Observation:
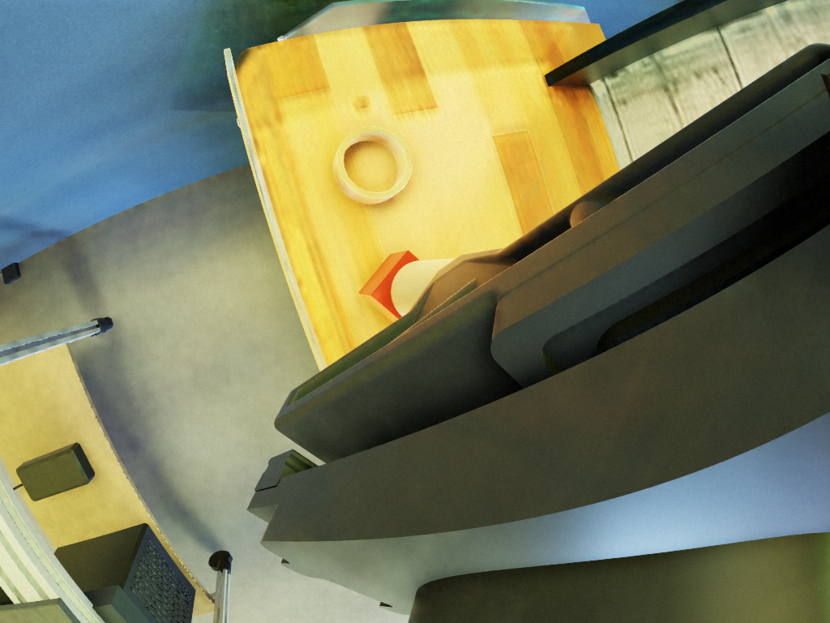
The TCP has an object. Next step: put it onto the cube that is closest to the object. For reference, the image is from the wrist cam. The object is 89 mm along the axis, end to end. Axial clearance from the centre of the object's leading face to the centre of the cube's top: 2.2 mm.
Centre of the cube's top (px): (412, 291)
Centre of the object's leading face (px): (419, 291)
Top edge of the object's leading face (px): (422, 260)
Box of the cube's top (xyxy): [370, 249, 451, 334]
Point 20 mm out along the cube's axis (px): (427, 293)

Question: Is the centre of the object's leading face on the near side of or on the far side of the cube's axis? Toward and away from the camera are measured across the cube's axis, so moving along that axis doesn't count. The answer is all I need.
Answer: Far side

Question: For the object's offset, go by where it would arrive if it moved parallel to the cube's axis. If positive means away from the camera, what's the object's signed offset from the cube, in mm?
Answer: +3 mm
